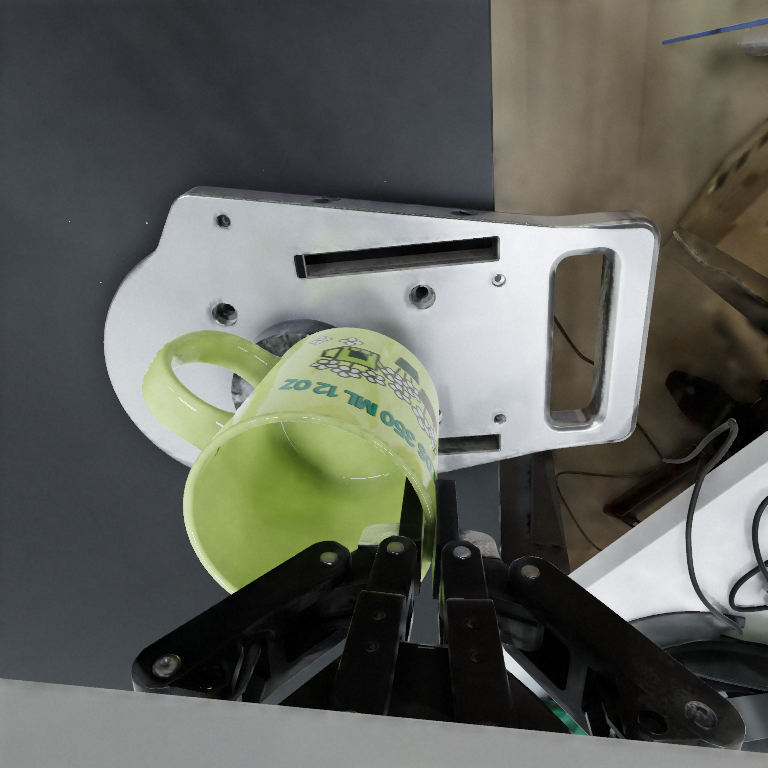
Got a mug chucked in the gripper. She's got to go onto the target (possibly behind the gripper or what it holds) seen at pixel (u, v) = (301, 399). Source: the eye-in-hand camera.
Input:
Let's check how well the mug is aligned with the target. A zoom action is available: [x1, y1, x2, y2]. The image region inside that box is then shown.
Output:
[110, 240, 510, 640]
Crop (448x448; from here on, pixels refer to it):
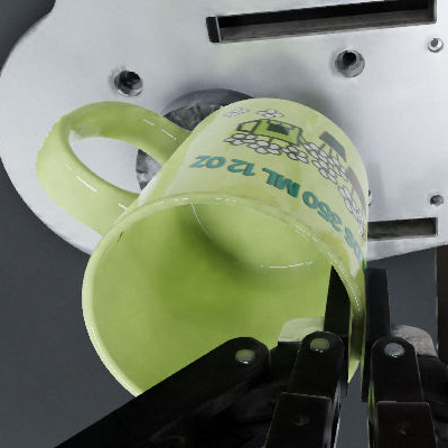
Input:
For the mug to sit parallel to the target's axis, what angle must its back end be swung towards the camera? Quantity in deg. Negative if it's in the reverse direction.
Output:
-6
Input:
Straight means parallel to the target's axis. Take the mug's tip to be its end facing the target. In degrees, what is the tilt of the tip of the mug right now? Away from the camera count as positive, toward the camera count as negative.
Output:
+6°
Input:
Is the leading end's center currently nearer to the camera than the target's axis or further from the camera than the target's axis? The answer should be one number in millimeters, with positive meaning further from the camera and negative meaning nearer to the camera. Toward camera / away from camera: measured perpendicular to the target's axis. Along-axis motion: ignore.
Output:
-7
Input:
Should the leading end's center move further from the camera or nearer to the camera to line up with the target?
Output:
further
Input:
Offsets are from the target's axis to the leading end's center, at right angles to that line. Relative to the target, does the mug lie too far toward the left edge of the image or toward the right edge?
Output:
It lies too far toward the right edge.
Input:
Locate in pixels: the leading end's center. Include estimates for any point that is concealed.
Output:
x=271, y=189
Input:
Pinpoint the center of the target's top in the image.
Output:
x=214, y=178
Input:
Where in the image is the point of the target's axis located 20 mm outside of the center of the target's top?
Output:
x=206, y=202
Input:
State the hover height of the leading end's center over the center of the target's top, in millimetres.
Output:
11 mm
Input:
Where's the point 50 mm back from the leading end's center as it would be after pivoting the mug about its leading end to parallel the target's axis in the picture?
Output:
x=260, y=262
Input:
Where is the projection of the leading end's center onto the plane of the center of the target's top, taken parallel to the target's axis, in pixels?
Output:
x=273, y=177
